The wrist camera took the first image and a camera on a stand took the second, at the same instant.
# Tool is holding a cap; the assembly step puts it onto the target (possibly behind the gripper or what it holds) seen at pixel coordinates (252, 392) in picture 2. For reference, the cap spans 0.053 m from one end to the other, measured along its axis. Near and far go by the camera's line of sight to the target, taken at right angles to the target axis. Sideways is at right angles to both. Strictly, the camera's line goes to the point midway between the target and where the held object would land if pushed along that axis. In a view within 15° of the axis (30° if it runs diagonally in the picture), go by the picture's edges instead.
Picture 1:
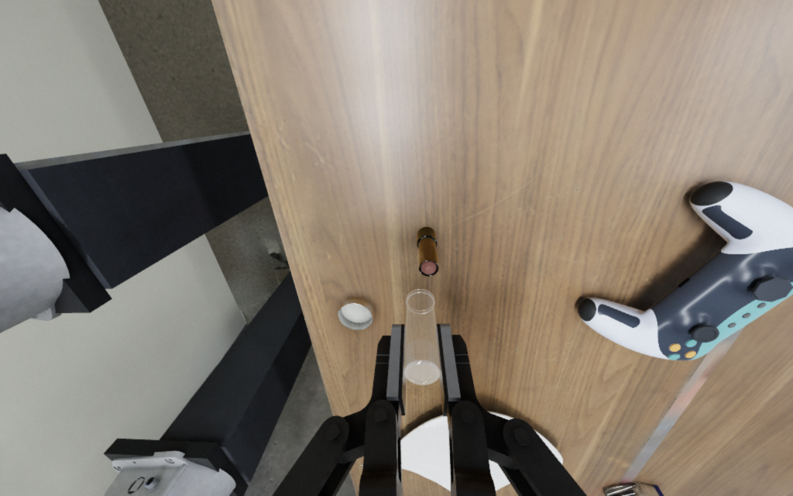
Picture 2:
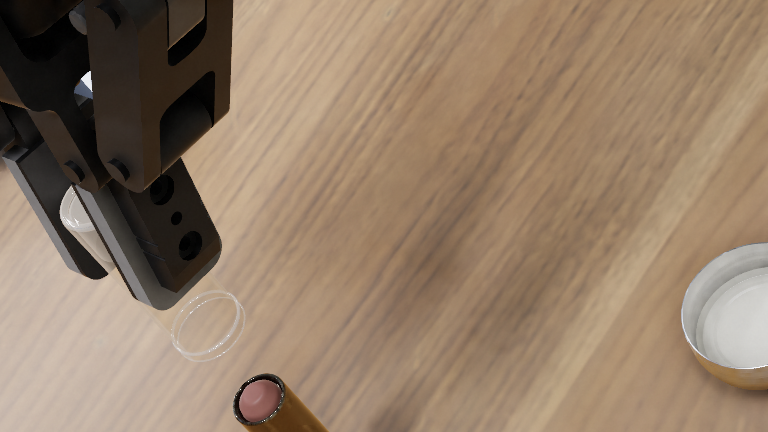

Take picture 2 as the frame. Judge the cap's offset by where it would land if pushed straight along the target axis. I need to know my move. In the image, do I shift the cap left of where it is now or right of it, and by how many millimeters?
Left of it, 3.2 mm
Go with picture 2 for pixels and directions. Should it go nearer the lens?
No
